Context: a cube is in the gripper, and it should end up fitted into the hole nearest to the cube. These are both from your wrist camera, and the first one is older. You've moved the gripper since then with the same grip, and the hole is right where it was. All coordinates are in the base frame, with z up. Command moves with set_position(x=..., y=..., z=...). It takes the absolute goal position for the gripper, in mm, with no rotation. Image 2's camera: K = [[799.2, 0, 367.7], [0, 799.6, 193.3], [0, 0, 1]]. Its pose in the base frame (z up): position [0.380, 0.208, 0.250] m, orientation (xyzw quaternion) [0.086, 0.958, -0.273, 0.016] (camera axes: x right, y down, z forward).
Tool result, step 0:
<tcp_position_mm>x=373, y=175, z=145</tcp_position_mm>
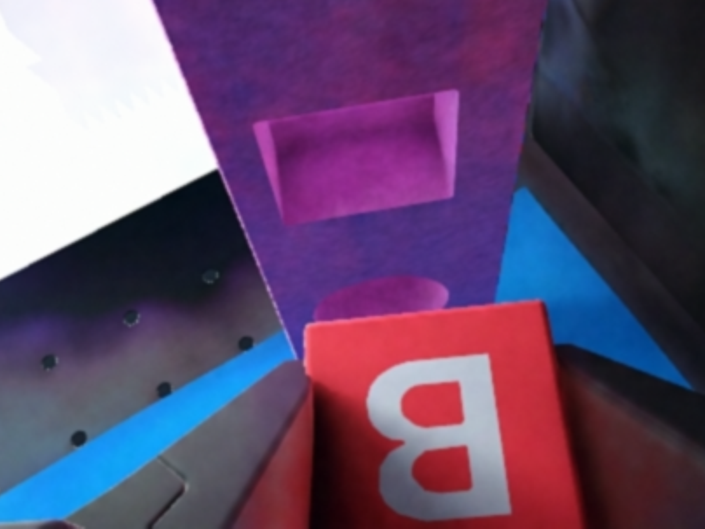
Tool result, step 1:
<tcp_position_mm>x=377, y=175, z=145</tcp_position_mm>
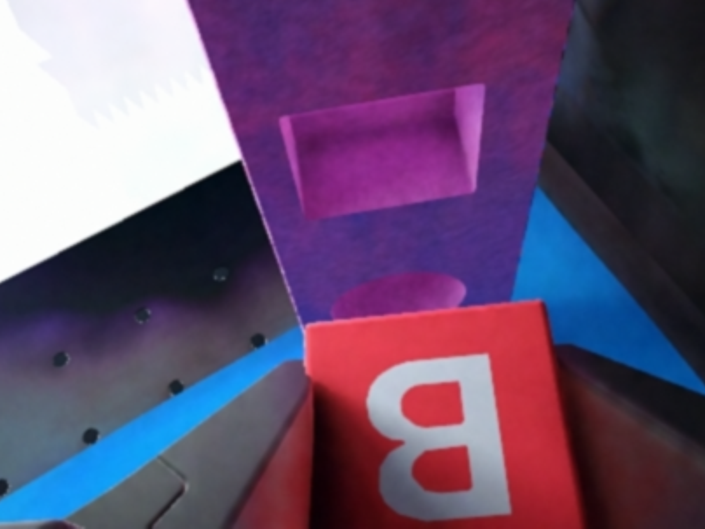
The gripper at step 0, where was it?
x=373, y=175, z=145
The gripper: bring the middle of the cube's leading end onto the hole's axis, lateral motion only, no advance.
set_position(x=377, y=175, z=141)
